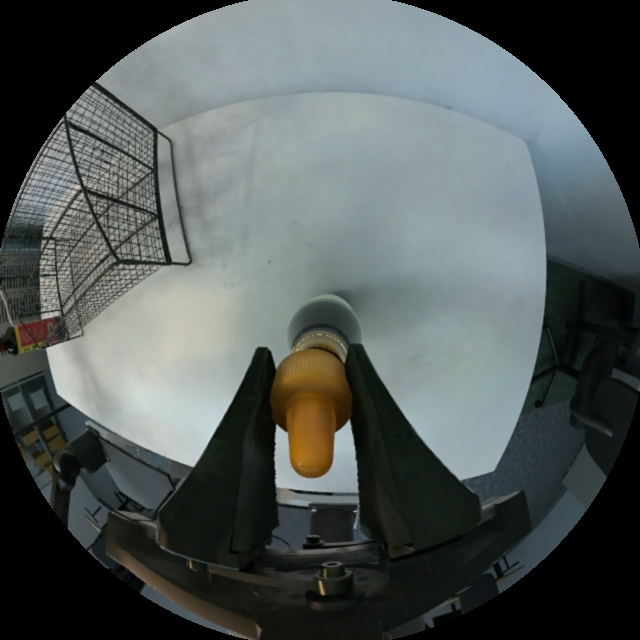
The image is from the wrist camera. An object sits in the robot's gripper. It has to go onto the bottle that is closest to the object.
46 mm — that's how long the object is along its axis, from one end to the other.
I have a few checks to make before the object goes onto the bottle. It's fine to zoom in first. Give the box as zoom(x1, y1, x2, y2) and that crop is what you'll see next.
zoom(210, 320, 400, 510)
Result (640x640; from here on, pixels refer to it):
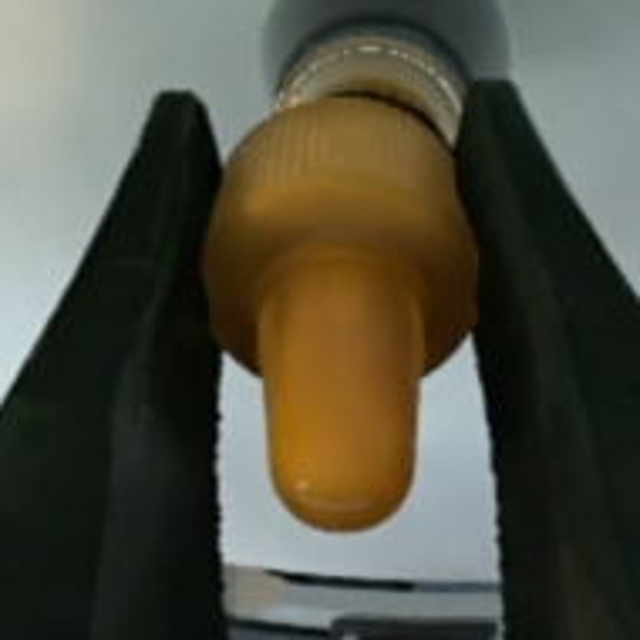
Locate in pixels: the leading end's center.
(340, 208)
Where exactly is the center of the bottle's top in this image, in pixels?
(361, 183)
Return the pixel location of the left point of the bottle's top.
(266, 161)
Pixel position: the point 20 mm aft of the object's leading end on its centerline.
(340, 309)
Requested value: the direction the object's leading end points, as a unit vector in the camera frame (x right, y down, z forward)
[-0.04, -0.27, 0.96]
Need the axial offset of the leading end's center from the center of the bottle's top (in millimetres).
5 mm
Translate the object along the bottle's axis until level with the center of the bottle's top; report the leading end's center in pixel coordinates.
(344, 193)
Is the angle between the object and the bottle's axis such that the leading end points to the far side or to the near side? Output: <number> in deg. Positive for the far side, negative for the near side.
-5
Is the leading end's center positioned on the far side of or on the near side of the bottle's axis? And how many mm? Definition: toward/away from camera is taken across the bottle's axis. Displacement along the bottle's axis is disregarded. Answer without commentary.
Far side, 2 mm
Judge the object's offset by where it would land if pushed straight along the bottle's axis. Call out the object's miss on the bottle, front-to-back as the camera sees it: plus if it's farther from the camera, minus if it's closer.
+2 mm
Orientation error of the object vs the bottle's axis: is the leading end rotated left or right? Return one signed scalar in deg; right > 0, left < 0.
-7
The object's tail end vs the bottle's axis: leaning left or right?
Right
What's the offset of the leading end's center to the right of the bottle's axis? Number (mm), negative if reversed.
-2
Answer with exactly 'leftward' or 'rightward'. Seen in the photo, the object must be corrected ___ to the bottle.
rightward
